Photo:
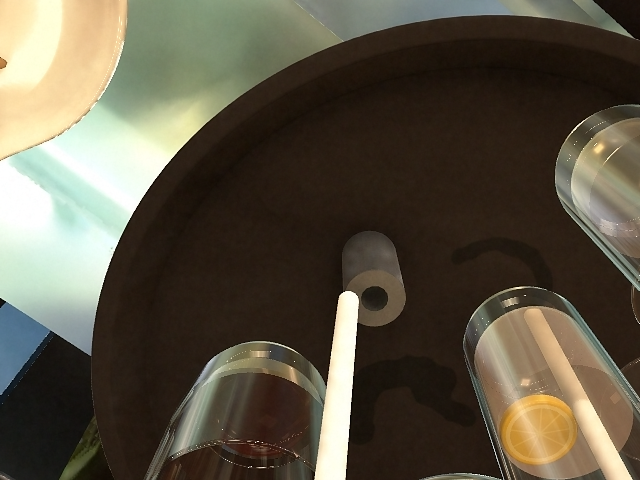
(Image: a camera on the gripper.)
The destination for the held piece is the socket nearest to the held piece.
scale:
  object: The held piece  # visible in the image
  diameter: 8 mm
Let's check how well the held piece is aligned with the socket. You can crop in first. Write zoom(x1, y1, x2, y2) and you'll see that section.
zoom(270, 220, 400, 350)
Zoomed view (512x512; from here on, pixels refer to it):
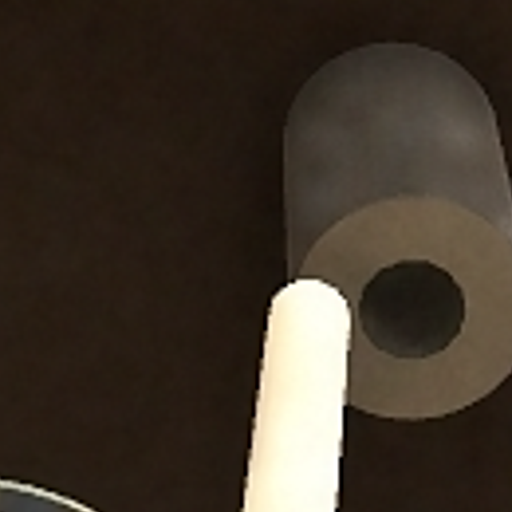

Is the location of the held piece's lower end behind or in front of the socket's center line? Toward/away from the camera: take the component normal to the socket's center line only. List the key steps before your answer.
Leading end at [309, 316], socket at [411, 310]
Gap along the axis ≈ 8.2 mm
Pushed straight in, it lands at [307, 283]
Its miss has a component of 35.1 px toward the viewer
Scale that way ≈ 8.93 px/mm
Offset = 35.1 / 8.93 = 3.9 mm
Answer: In front

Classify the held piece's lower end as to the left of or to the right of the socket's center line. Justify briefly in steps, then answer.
Leading end at [309, 316], socket at [411, 310]
Gap along the axis ≈ 8.2 mm
Pushed straight in, it lands at [307, 283]
Its miss has a component of 101.1 px to the left
Scale that way ≈ 9.76 px/mm
Offset = 101.1 / 9.76 = 10.4 mm
Answer: Left

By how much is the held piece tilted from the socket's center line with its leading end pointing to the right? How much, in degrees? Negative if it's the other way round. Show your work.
Leading end at [309, 316]
30 mm back along its center line: [294, 463]
If it were straight, that would be at [315, 453]
The difference has a component of 22.5 px to the left
At about 11.08 px/mm, that's 22.5 / 11.08 = 2.0 mm
Its tail end leans asin(2.0 / 30) = 4° that way, so its leading end points to the right
Answer: 4
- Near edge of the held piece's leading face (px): [305, 280]
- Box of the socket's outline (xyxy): [357, 260, 466, 358]
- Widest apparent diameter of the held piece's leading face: 79 px
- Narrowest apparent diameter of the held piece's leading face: 70 px
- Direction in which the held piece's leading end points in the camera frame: [0.08, -0.37, 0.93]
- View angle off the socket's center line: 24 degrees
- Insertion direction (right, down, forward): [0.02, -0.34, 0.94]
